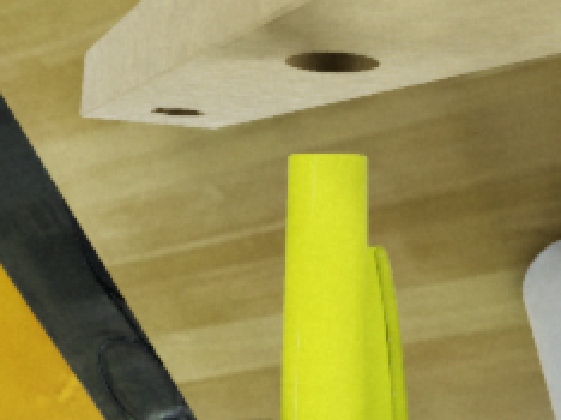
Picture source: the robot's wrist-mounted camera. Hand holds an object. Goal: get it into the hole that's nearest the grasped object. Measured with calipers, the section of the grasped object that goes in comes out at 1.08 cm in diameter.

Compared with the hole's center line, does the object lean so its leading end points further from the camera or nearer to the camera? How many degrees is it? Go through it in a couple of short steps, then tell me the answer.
Leading end at [328, 155]
30 mm back along its center line: [326, 387]
If it were straight, that would be at [320, 388]
The difference has a component of 1.0 px further from the camera
At about 2.29 px/mm, that's 1.0 / 2.29 = 0.4 mm
Its tail end leans asin(0.4 / 30) = 1° that way, so its leading end points nearer to the camera
Final answer: 1 deg nearer
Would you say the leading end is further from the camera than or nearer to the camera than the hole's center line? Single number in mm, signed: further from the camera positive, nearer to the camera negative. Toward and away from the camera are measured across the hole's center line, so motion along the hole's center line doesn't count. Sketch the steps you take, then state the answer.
Leading end at [328, 155], hole at [332, 63]
Gap along the axis ≈ 13.8 mm
Pushed straight in, it lands at [331, 55]
Its miss has a component of 7.4 px nearer to the camera
Scale that way ≈ 1.56 px/mm
Offset = 7.4 / 1.56 = 4.7 mm
Final answer: -4.7
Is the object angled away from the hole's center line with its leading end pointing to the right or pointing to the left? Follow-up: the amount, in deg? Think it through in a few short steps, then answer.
Leading end at [328, 155]
30 mm back along its center line: [326, 387]
If it were straight, that would be at [320, 388]
The difference has a component of 5.8 px to the right
At about 7.74 px/mm, that's 5.8 / 7.74 = 0.7 mm
Its tail end leans asin(0.7 / 30) = 1° that way, so its leading end points to the left
Final answer: 1 deg left
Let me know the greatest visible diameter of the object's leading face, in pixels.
79
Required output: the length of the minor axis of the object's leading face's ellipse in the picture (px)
5
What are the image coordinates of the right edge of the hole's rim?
[380, 64]
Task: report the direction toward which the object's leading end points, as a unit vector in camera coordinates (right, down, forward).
[0.00, -0.99, 0.13]
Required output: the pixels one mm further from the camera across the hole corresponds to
1.5
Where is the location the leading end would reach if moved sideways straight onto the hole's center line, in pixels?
[329, 157]
